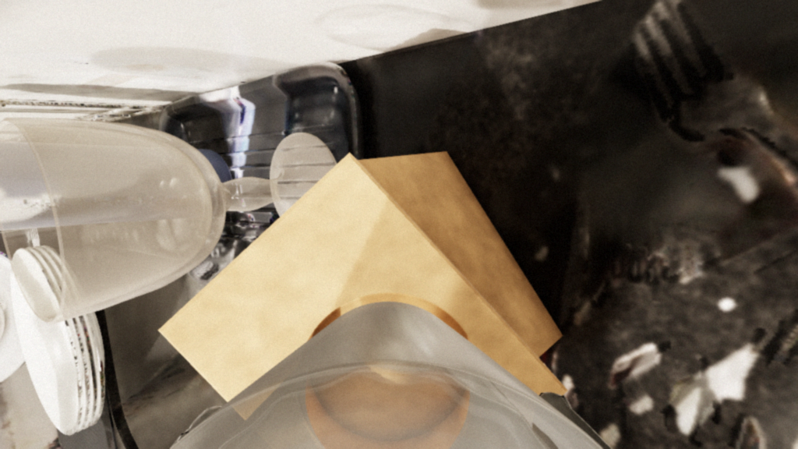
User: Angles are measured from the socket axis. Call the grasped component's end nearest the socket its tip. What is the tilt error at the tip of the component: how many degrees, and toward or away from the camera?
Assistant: 11° away from the camera
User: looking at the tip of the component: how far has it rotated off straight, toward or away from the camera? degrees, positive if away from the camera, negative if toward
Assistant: +11°
